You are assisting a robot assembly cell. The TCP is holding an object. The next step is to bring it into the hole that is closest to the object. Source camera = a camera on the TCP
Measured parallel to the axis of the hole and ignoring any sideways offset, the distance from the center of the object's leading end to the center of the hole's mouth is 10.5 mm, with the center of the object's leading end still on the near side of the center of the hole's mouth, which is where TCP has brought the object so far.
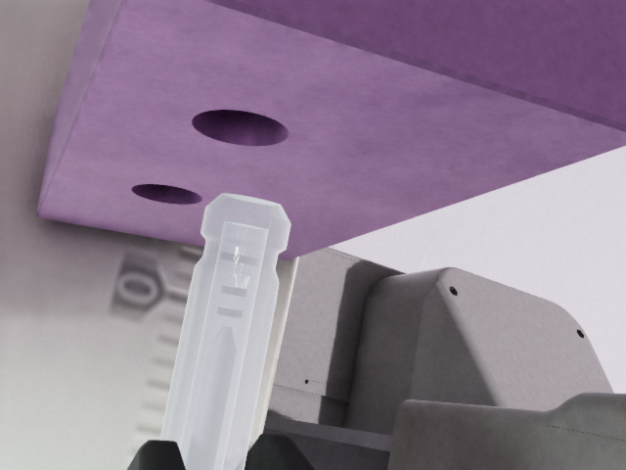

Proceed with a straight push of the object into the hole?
Not yet. Tilt the object's rear end 4° right and 10° closer to the camera, pivoting on its leading end. Move the object 2.3 mm left and 5.8 mm farther from the camera. Then slide it straight in.
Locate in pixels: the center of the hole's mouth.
(240, 129)
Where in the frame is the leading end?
(251, 199)
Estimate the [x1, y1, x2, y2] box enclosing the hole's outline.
[191, 109, 288, 146]
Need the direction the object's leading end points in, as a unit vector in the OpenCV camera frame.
[0.19, -0.98, 0.05]
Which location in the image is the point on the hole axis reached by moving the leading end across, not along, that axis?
(230, 209)
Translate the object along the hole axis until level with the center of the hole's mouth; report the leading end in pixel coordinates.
(261, 114)
